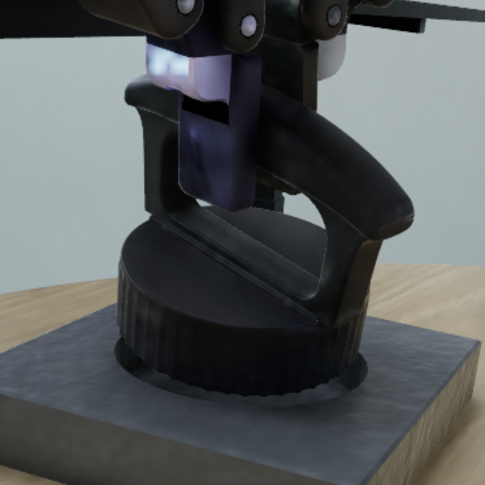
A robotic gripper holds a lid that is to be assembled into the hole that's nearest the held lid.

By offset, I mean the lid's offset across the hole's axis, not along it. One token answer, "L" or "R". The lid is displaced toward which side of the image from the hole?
L
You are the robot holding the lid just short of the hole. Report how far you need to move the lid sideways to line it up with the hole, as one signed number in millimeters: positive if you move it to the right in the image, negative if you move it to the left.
+1.4 mm
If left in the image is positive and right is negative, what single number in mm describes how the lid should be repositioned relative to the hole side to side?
-1.4 mm
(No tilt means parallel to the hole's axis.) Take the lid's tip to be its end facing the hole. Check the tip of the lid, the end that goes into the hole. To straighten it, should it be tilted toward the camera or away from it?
Toward the camera
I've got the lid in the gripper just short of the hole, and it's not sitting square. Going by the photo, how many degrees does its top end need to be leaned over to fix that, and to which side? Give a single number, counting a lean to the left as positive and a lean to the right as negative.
2°
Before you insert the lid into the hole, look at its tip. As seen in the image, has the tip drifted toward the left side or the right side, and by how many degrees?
The left side, 2 degrees
